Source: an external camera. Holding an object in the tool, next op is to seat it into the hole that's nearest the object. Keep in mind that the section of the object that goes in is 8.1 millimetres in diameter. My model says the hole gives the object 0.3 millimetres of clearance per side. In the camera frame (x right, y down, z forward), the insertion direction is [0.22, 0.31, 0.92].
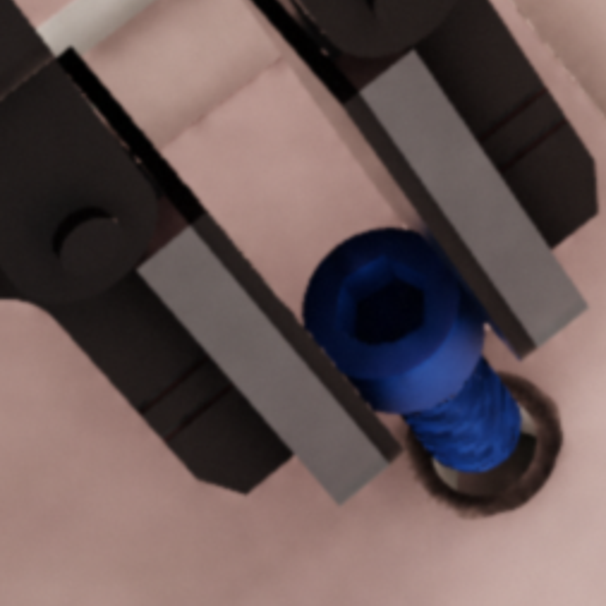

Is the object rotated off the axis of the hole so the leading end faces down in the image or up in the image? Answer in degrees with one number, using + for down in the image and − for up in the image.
1
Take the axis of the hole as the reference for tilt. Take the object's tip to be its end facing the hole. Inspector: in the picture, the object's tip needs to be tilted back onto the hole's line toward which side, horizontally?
Left
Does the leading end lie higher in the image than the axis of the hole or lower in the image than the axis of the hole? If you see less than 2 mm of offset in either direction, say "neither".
neither
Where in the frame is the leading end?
[472, 426]
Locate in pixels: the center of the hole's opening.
[483, 443]
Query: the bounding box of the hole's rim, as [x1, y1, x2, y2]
[430, 392, 536, 495]
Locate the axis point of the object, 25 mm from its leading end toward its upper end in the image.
[390, 316]
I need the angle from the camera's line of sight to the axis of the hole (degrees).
23°
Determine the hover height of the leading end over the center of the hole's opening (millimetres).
3.5 mm
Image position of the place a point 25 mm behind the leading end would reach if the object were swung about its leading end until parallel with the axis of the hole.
[402, 322]
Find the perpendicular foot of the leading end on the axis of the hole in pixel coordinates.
[474, 430]
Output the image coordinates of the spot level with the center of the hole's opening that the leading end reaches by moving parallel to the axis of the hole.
[481, 440]
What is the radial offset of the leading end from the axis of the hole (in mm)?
0.3 mm
